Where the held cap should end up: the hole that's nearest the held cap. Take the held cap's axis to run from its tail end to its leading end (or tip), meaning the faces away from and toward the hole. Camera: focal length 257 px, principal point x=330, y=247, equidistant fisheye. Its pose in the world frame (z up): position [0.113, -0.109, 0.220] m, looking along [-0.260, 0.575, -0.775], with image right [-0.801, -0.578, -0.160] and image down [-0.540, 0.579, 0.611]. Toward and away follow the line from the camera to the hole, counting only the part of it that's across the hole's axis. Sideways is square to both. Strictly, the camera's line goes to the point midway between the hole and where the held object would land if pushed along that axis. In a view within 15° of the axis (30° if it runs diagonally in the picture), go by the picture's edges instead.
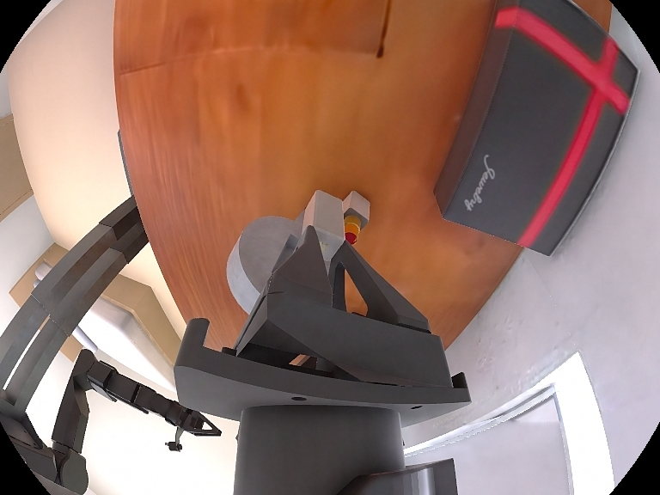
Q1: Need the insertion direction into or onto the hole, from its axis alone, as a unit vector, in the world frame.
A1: [0.00, 1.00, 0.00]
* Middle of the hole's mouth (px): x=294, y=260
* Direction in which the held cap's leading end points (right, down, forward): [-0.47, 0.66, 0.59]

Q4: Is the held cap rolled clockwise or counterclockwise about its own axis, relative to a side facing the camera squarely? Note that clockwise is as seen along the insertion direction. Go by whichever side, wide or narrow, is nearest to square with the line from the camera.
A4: Counterclockwise
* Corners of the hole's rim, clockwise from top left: x=290, y=233, x=314, y=249, x=299, y=291, x=270, y=273
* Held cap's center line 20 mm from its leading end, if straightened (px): x=333, y=216

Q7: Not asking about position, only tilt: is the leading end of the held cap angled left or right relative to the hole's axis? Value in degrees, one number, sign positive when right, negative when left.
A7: 8

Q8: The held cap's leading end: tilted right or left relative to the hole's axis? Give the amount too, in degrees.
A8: Right, 8°
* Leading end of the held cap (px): x=315, y=235

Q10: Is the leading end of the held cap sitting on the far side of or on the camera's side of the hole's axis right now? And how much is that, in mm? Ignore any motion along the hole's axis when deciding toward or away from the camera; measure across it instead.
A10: Far side, 5.8 mm

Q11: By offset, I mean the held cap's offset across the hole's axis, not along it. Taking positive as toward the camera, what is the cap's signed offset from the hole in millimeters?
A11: -5.8 mm

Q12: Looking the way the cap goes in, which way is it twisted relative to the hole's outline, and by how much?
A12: Counterclockwise, 10°
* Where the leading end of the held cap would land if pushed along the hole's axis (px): x=297, y=255

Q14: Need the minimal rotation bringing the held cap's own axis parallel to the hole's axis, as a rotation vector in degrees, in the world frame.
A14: [-1, 0, -8]
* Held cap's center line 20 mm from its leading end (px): x=329, y=214
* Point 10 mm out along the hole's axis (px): x=301, y=252
